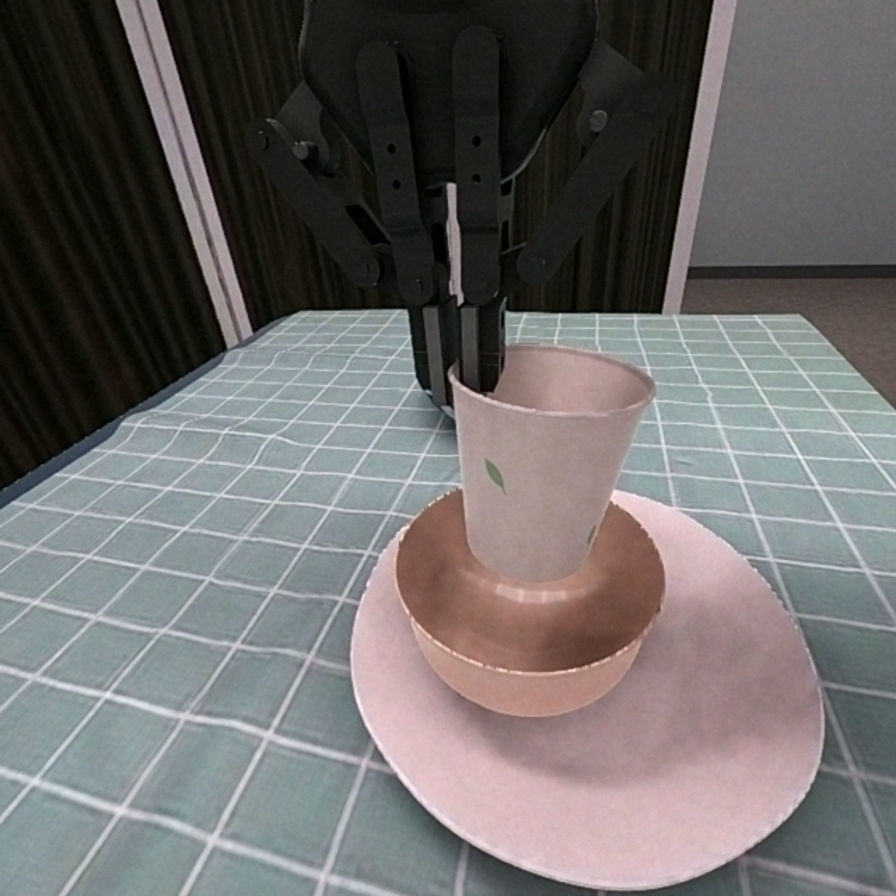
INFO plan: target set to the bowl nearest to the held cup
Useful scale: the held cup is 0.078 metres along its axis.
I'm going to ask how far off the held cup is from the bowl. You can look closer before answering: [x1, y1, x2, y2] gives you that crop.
[270, 290, 790, 810]
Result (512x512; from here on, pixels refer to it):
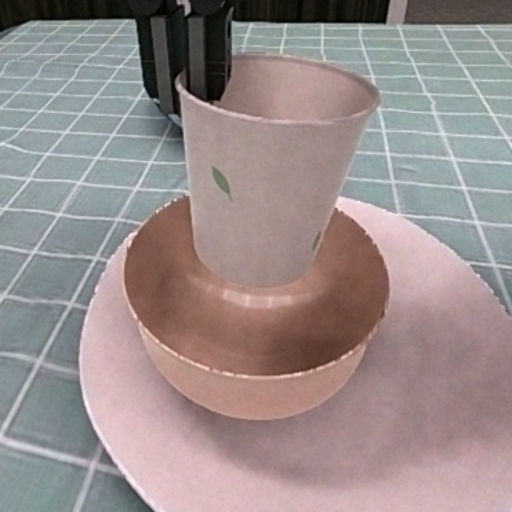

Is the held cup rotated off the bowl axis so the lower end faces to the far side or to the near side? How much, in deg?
5° to the near side

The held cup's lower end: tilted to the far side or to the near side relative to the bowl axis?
near side

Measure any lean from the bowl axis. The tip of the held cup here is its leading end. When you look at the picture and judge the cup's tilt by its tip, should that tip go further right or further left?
The tip should go further right.

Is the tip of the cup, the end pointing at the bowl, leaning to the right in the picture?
No

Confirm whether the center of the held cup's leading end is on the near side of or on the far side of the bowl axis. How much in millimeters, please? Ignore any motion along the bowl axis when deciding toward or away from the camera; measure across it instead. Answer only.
0.8 mm to the near side

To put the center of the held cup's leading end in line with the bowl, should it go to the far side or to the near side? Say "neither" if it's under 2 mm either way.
neither

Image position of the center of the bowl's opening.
(250, 259)

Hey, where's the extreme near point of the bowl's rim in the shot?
(247, 375)

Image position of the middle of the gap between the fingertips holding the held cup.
(188, 89)

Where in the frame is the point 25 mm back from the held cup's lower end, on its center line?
(258, 202)

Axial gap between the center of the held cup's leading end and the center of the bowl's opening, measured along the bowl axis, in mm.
7.0 mm

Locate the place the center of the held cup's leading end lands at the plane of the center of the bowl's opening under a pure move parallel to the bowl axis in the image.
(252, 261)

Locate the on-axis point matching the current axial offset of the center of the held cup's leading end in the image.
(250, 248)
